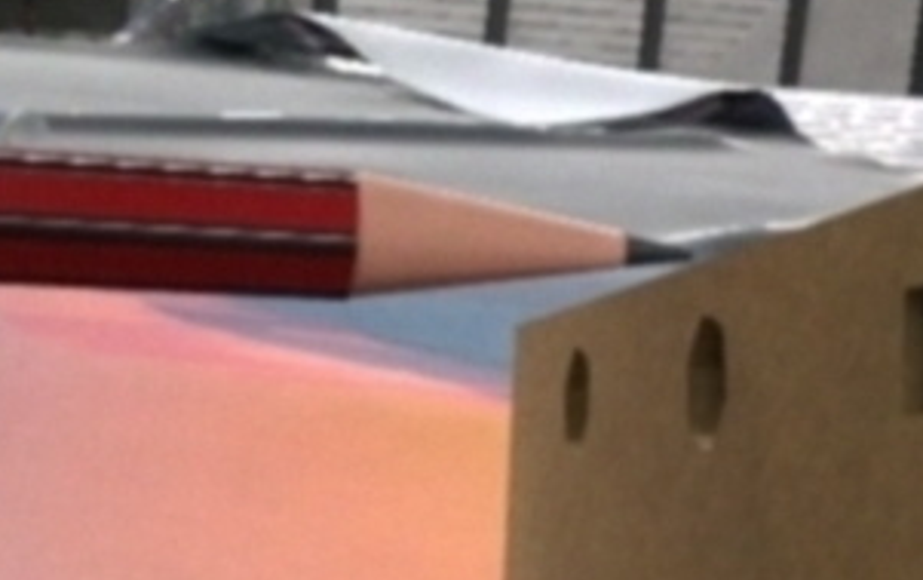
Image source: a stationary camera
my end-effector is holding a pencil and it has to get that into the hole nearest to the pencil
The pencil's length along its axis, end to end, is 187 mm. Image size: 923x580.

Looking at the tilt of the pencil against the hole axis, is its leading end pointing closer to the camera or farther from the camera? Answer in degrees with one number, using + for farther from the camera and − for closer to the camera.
0

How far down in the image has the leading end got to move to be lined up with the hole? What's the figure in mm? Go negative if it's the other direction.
7

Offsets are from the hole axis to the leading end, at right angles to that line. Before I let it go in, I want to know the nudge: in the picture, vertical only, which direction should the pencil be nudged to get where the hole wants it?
Down

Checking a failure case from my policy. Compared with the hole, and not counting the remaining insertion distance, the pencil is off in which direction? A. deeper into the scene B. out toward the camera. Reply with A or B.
B

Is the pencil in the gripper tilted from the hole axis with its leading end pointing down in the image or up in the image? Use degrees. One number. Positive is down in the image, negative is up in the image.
-1
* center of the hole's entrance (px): [705, 381]
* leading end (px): [692, 254]
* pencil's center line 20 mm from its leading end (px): [330, 234]
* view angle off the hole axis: 73°
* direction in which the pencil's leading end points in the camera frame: [0.95, 0.06, 0.31]
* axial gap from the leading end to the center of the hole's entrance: 2 mm
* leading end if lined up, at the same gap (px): [676, 379]
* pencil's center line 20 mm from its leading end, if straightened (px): [330, 229]
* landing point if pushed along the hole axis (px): [722, 256]
